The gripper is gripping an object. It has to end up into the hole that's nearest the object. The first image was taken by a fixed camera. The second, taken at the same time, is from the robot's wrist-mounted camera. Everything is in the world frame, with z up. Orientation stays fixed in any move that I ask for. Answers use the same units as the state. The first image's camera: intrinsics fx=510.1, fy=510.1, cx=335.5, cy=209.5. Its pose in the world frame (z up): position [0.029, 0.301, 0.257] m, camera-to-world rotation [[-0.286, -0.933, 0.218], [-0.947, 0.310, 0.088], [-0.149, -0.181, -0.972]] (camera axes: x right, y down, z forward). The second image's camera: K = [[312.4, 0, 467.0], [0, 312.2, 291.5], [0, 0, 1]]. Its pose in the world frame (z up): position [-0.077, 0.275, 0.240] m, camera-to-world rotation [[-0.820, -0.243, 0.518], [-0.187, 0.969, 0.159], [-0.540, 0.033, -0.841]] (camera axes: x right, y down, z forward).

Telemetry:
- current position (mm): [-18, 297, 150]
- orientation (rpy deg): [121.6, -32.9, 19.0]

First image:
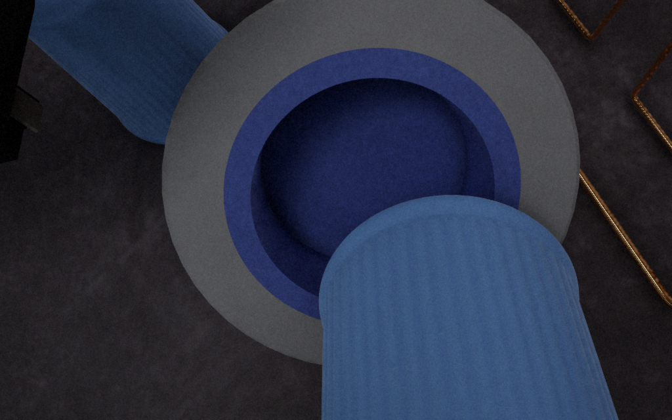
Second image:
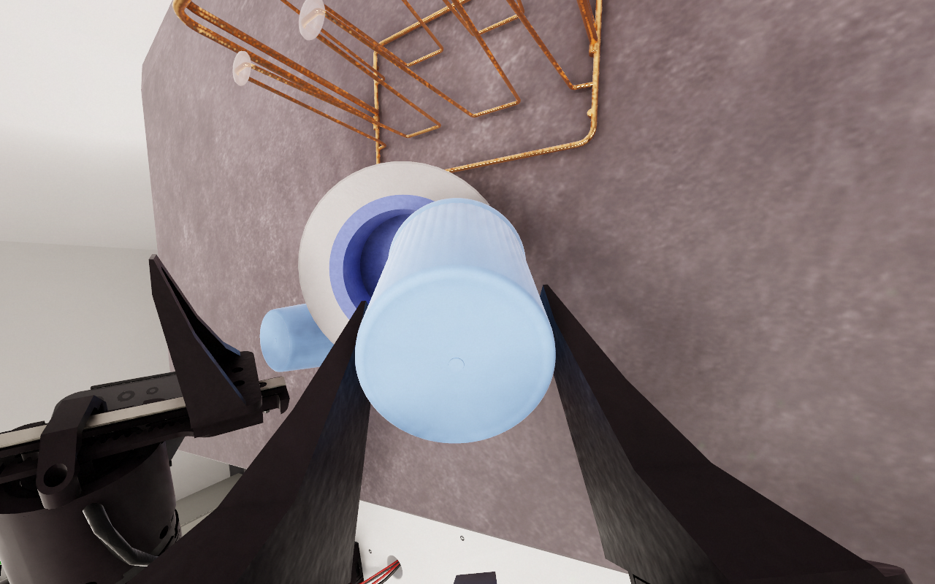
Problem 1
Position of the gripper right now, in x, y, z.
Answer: [-18, 297, 150]

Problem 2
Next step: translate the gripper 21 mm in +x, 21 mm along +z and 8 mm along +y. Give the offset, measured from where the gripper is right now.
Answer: [21, 8, 21]

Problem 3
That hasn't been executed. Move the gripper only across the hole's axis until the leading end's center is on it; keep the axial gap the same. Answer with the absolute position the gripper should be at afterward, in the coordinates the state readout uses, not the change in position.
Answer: [9, 308, 168]
